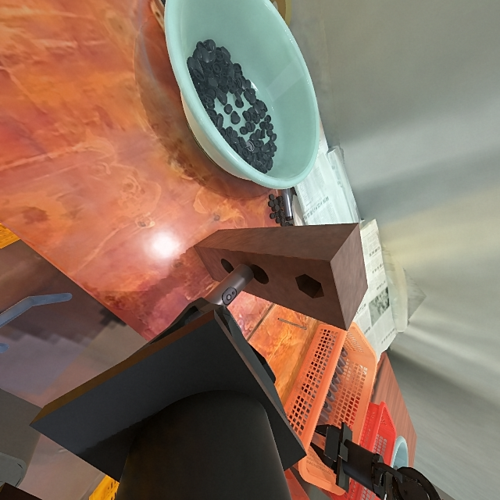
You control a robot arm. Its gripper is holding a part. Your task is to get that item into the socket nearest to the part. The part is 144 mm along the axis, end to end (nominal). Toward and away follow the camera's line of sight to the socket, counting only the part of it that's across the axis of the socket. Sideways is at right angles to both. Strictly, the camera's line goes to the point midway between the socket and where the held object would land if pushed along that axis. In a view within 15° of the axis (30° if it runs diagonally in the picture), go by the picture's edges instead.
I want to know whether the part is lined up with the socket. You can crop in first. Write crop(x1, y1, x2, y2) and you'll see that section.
crop(180, 210, 280, 310)
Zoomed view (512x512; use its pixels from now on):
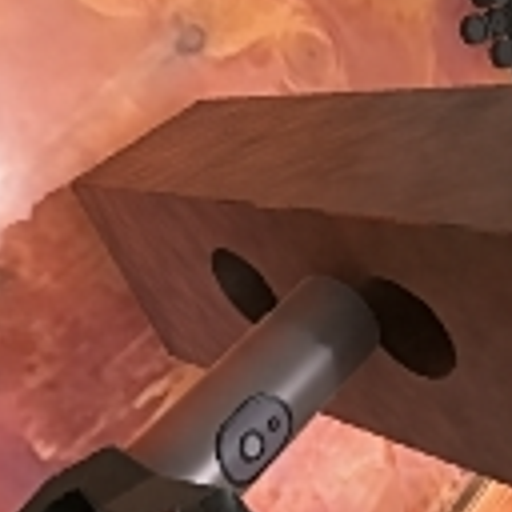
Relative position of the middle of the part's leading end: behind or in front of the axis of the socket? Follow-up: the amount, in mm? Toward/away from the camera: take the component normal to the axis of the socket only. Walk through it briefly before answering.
Leading end at [339, 315], socket at [404, 329]
Gap along the axis ≈ 4.8 mm
Pushed straight in, it lands at [353, 302]
Its miss has a component of 20.3 px away from the viewer
Scale that way ≈ 2.1 px/mm
Offset = 20.3 / 2.1 = 9.7 mm
Answer: 9.7 mm behind
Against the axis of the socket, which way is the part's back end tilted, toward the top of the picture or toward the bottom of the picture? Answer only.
down
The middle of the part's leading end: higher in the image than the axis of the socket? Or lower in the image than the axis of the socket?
higher
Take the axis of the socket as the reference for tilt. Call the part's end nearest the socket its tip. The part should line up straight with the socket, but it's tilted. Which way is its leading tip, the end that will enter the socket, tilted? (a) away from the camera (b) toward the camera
a
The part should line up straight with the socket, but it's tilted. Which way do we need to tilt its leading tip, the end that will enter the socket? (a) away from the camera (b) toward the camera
b
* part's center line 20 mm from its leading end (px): [283, 372]
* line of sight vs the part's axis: 58°
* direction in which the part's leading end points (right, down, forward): [0.58, -0.53, 0.62]
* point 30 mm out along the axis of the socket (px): [310, 419]
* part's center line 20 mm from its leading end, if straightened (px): [276, 371]
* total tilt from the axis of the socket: 7°
